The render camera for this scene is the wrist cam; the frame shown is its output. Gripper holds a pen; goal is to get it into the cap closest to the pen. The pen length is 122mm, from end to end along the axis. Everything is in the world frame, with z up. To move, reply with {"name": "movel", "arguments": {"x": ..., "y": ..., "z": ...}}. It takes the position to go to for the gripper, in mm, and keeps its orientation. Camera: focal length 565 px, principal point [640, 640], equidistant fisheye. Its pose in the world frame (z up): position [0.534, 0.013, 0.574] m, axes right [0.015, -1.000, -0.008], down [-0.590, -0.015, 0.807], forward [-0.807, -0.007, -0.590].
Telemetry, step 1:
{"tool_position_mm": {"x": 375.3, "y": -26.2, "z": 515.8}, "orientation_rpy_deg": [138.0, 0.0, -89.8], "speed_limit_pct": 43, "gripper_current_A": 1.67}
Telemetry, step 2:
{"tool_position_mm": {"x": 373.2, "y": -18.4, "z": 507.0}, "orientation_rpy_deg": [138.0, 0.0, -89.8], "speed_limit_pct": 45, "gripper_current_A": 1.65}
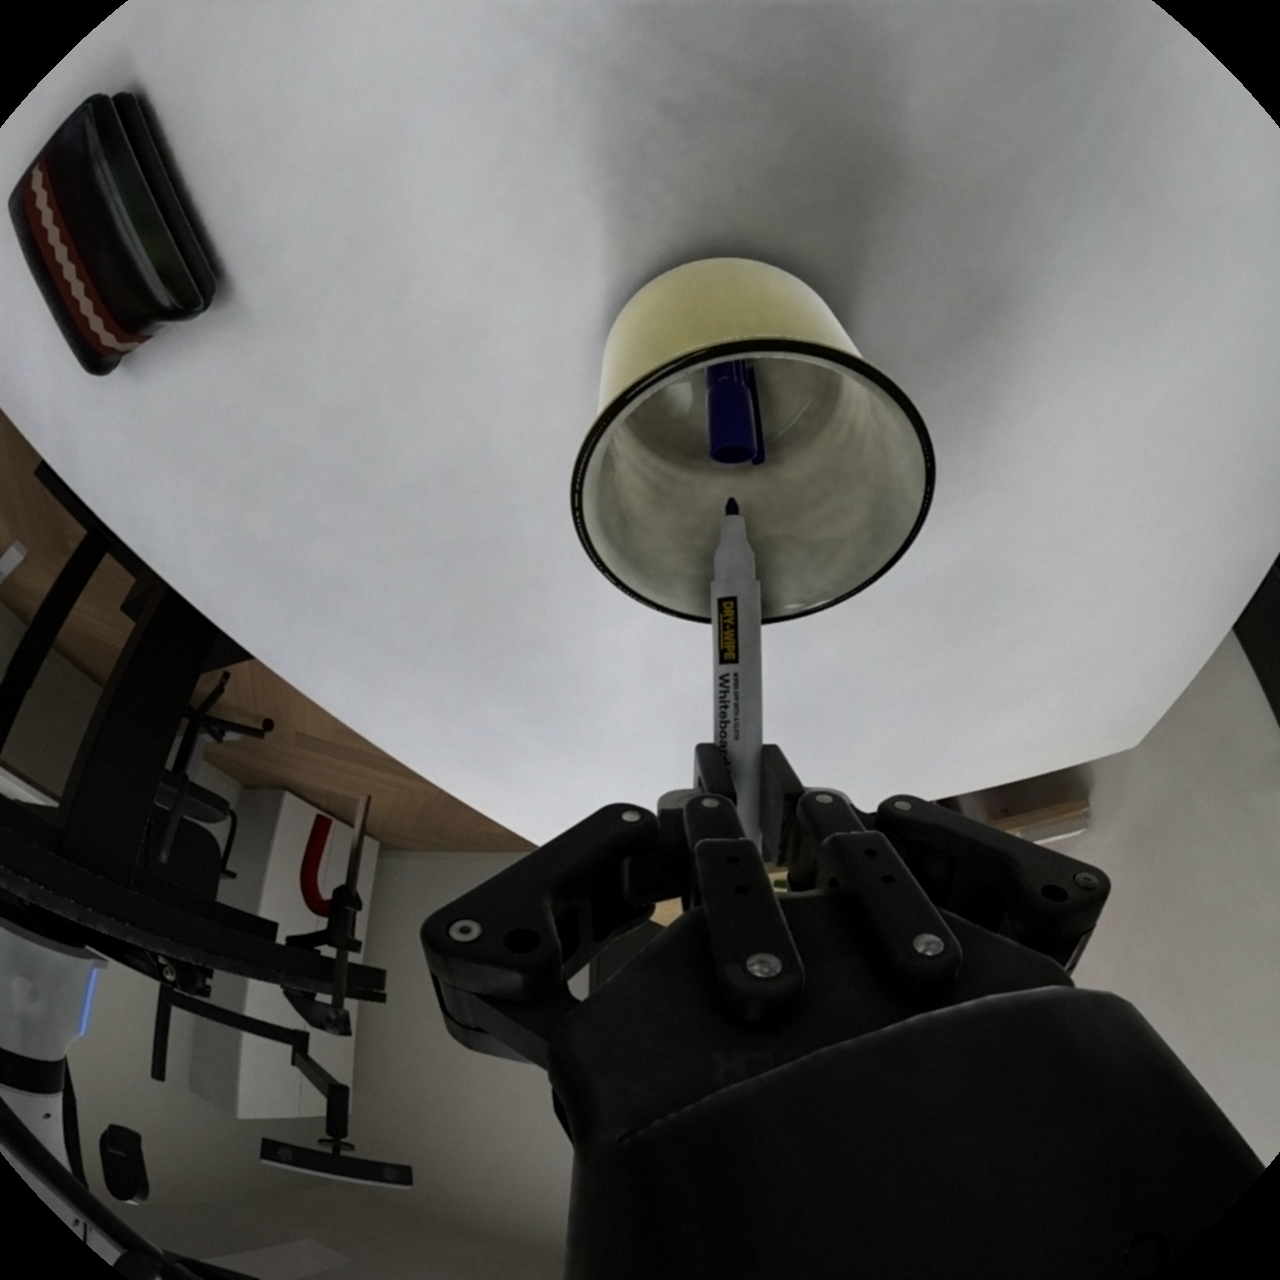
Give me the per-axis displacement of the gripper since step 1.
{"x": -2.1, "y": 7.8, "z": -8.8}
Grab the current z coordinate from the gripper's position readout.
507.0
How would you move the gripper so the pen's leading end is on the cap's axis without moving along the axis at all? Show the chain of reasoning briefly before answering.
Now at {"x": 373.2, "y": -18.4, "z": 507.0}
Move by {"x": 2.3, "y": -1.0, "z": 1.2}
x: 373.2 + 2.3 = 375.5
y: -18.4 - 1.0 = -19.4
z: 507.0 + 1.2 = 508.2
Final answer: {"name": "movel", "arguments": {"x": 375.5, "y": -19.4, "z": 508.2}}
